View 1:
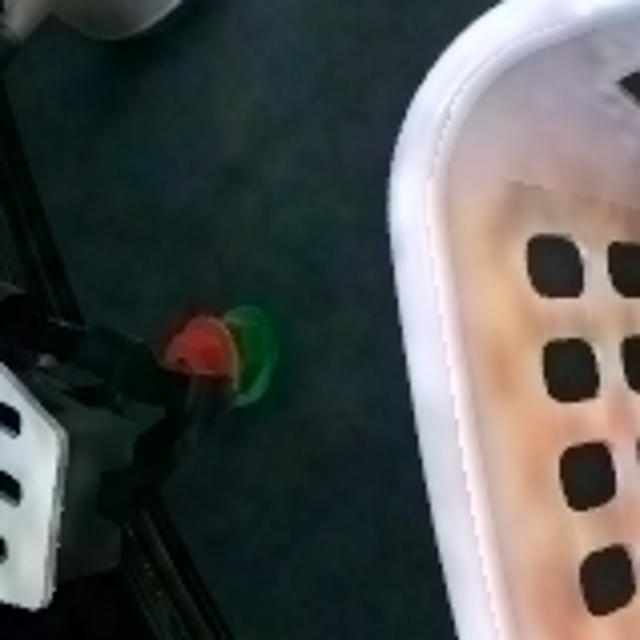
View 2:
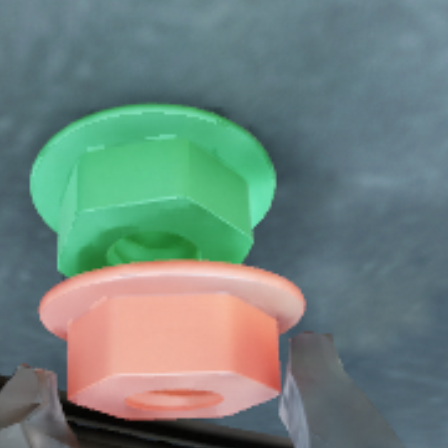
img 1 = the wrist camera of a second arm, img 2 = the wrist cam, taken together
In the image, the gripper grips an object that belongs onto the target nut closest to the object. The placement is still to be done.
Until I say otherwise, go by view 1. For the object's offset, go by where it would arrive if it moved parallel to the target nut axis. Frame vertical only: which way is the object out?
Toward the bottom

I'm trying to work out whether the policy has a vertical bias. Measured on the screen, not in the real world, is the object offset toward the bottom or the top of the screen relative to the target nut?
Bottom

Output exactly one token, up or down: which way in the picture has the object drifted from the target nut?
down

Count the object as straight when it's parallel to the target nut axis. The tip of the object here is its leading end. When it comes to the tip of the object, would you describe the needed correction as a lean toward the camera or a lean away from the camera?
Away

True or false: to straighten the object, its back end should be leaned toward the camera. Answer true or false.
true

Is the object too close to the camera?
Yes.

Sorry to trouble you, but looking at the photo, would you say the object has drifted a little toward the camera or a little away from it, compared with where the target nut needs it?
toward

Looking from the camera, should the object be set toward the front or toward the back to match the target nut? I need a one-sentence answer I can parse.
It should be set toward the back.

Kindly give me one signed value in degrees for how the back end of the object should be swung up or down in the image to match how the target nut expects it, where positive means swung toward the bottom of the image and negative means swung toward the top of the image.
-12°
